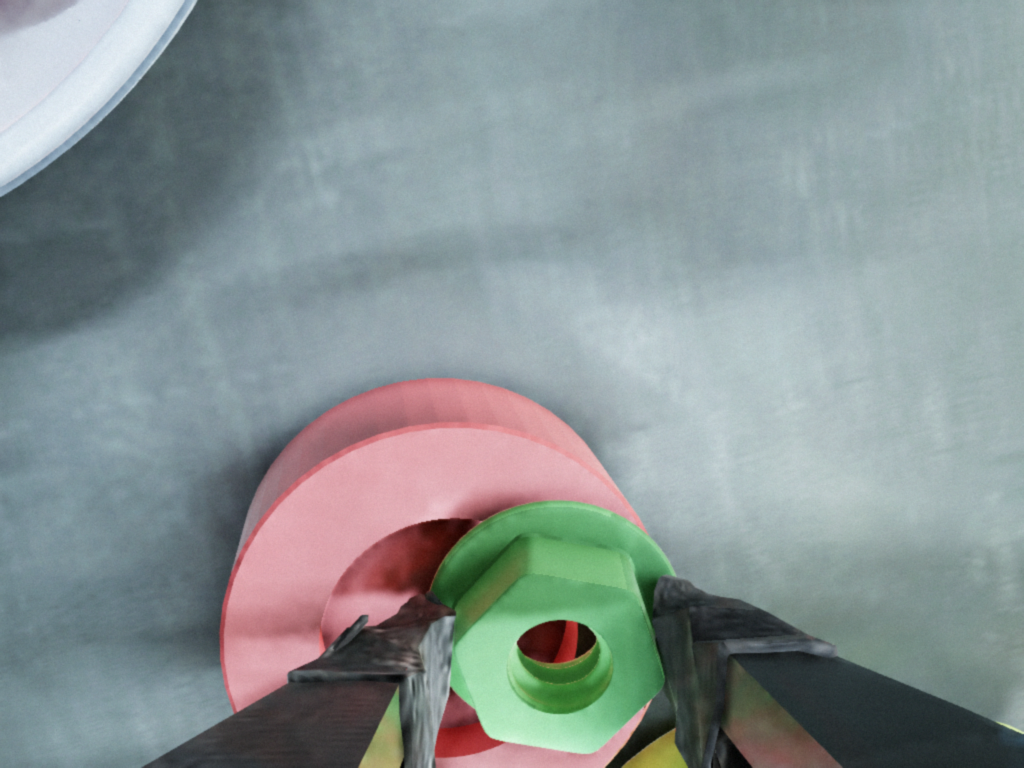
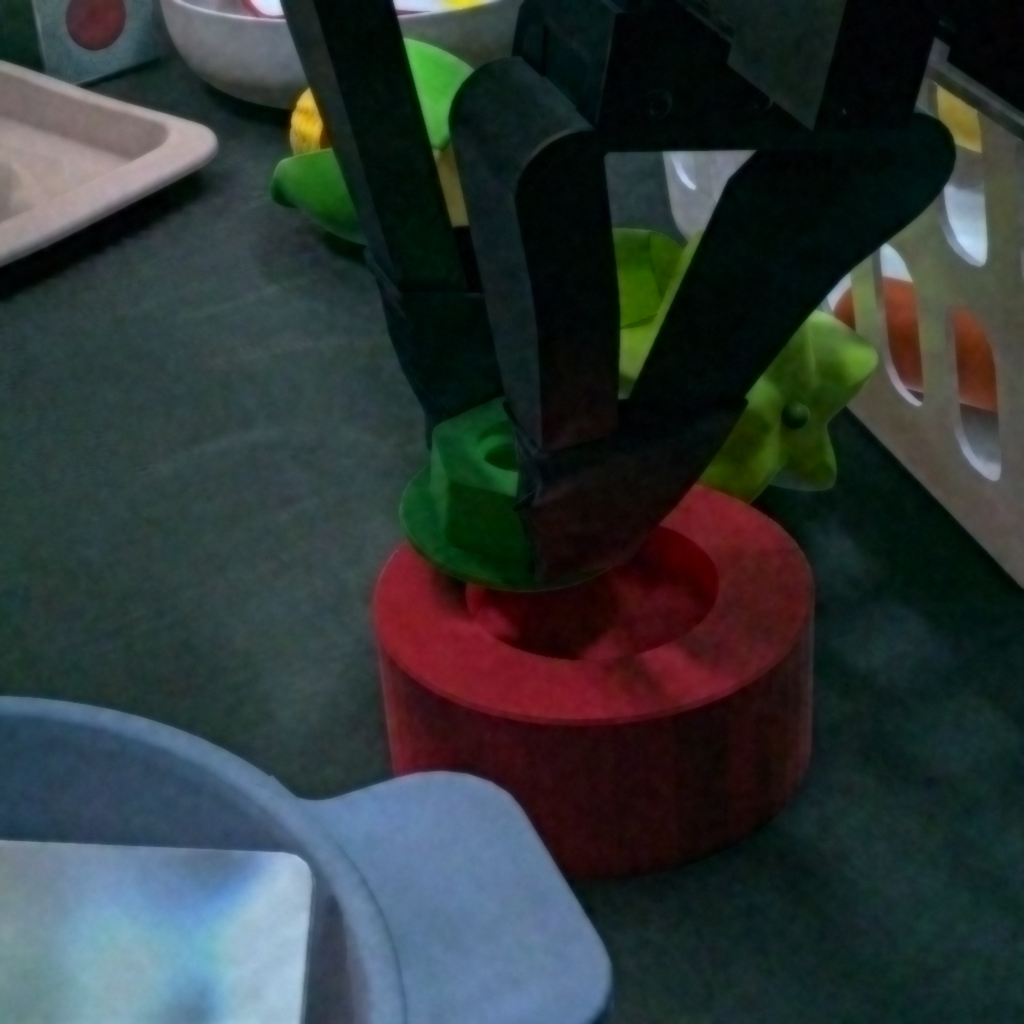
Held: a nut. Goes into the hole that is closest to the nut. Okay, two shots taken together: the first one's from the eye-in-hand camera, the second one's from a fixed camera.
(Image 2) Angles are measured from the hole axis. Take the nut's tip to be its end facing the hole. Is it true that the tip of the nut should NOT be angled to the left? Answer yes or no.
yes
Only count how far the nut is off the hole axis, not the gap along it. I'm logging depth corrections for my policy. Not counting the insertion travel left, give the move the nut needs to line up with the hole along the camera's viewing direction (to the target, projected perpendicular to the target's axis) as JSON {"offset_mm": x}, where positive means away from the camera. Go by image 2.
{"offset_mm": -10.8}
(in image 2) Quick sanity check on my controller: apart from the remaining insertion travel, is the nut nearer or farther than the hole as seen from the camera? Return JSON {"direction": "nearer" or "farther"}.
{"direction": "farther"}
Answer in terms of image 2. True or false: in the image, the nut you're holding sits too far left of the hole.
True
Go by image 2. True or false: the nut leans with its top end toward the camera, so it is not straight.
True
